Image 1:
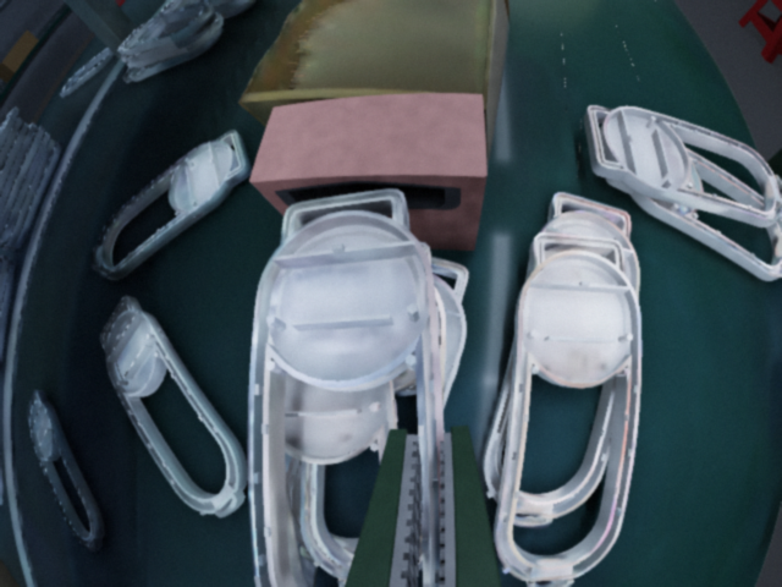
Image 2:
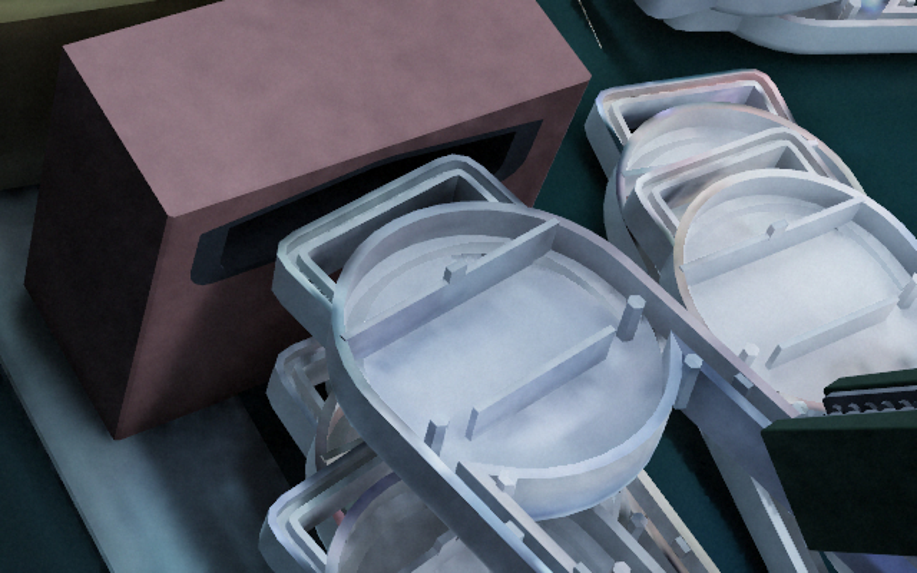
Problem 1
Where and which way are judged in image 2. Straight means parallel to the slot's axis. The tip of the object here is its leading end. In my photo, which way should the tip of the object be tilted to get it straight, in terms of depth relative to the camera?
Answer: Toward the camera

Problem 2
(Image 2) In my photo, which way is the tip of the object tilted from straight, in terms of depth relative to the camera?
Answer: Away from the camera

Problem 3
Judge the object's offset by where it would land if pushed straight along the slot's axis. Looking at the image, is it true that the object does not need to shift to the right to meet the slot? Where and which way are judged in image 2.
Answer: No

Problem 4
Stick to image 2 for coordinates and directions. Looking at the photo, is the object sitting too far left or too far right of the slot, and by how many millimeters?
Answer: Too far left, 3.5 mm

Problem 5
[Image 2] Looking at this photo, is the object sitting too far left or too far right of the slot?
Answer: It's sitting too far left.

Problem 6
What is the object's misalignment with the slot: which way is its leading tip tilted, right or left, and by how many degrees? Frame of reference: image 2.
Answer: Left, 11 degrees

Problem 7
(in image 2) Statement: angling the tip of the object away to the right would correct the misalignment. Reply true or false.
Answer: true

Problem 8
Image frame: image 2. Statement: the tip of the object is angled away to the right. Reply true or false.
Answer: false

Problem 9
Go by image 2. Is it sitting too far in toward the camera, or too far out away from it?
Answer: Too far in toward the camera
